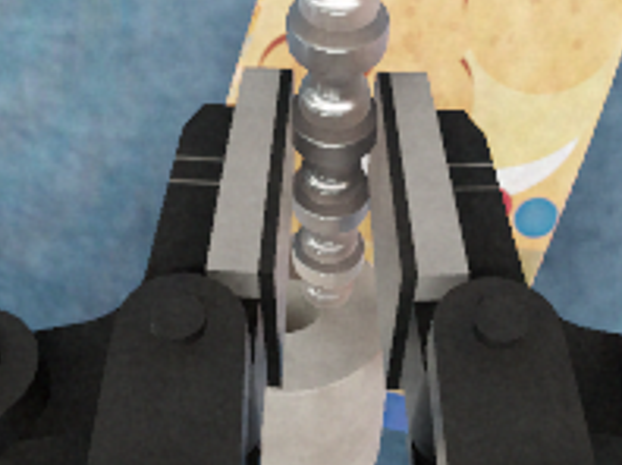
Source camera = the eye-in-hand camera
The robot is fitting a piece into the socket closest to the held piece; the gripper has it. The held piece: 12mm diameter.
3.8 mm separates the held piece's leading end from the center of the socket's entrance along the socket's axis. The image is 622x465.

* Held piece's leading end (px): (327, 290)
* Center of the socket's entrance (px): (285, 305)
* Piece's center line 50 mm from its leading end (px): (334, 104)
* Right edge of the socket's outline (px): (321, 304)
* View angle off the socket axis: 41.0°
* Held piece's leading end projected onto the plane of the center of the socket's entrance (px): (327, 303)
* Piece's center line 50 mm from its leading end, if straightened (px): (332, 48)
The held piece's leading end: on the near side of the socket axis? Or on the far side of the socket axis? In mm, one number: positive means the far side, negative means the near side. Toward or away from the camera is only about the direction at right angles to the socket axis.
0.2
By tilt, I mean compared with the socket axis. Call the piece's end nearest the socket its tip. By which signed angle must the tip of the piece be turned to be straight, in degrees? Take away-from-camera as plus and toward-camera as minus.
-14.0°
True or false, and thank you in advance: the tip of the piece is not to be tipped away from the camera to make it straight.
True
